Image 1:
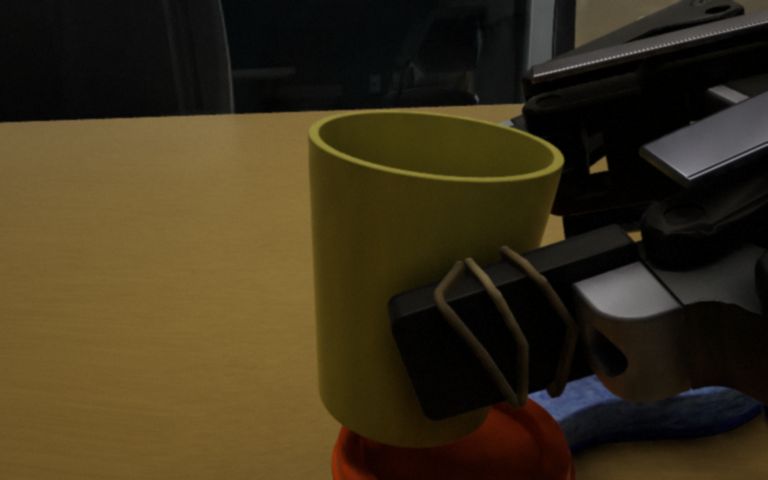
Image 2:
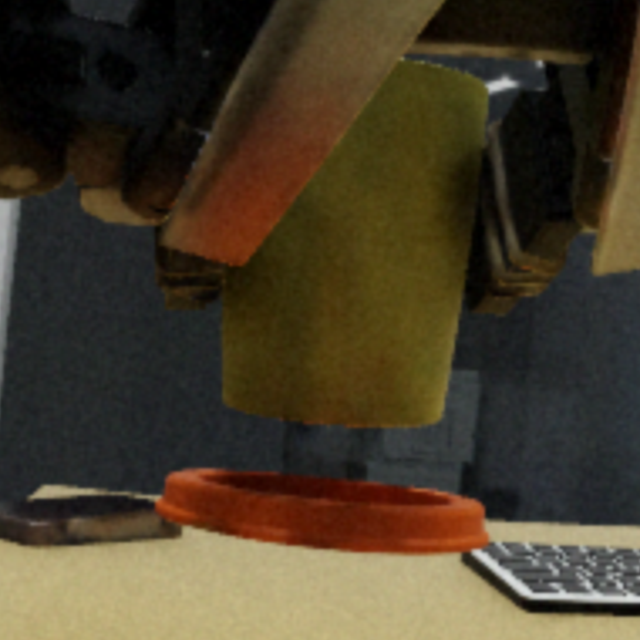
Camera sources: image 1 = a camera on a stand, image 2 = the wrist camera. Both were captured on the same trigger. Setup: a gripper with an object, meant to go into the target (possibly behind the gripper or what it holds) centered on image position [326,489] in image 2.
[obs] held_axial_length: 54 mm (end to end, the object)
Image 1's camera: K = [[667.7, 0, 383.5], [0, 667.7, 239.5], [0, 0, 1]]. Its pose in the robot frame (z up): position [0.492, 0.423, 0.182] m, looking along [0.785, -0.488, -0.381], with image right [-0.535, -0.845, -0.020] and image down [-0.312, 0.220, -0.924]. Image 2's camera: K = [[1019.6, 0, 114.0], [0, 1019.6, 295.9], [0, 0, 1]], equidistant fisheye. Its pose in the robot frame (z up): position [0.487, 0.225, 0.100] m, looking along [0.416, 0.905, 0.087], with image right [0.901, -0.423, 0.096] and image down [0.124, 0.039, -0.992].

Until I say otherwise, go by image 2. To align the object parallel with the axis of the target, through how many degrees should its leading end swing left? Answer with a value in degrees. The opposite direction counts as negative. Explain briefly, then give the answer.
Leading end at [331, 411]
30 mm back along its center line: [345, 228]
If it were straight, that would be at [345, 230]
The difference has a component of 0.5 px left
At about 6.04 px/mm, that's 0.5 / 6.04 = 0.1 mm
Its back end leans asin(0.1 / 30) = 0° that way
Answer: 0

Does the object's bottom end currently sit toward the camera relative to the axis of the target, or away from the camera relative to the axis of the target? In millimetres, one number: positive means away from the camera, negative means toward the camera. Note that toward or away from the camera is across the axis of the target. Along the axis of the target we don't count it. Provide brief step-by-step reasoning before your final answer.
Image 2: leading end at [331, 411], target at [326, 489]
Image 1: leading end at [404, 390], target at [451, 437]
Let g be the gap along the axis, d the offset away from image 2's camera, and s the offset to the right in image 2
s ≈ -0.4 mm
In image 2 it looks 12.7 mm out along the axis: 1.0 g + 0.08 d = 12.7
In image 1 it looks -10.0 mm across the axis (right is positive): -1.0 d - 0.02 s = -10.0
Solving: g = 11.9 mm, d = 10.0 mm
Answer: 10.0

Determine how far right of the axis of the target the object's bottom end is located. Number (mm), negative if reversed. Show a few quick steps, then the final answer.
Leading end at [331, 411], target at [326, 489]
Gap along the axis ≈ 11.9 mm
Pushed straight in, it lands at [324, 484]
Its miss has a component of 2.6 px left
Scale that way ≈ 6.25 px/mm
Offset = 2.6 / 6.25 = 0.4 mm
Answer: -0.4

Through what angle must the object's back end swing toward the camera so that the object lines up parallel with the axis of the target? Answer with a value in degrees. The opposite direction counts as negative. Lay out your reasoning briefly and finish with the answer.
If it were straight, the object would be seen about 90° from end-on
It's seen about 83° from end-on
Its back end leans 90 - 83 = 7° toward the camera, so its leading end points away from the camera
Answer: -7
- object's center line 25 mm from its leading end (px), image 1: [417, 284]
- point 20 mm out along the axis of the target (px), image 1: [453, 358]
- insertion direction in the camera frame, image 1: [0.02, 0.92, 0.38]
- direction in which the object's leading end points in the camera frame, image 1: [-0.09, 0.92, 0.39]
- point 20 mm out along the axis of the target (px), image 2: [338, 360]
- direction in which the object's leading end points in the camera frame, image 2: [-0.07, 1.00, 0.02]
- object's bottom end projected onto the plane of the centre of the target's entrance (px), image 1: [405, 437]

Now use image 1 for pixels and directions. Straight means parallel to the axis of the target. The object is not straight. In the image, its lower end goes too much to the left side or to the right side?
left

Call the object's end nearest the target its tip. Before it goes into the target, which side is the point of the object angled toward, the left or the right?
It's angled toward the left.

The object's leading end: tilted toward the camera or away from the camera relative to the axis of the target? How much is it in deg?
0 degrees
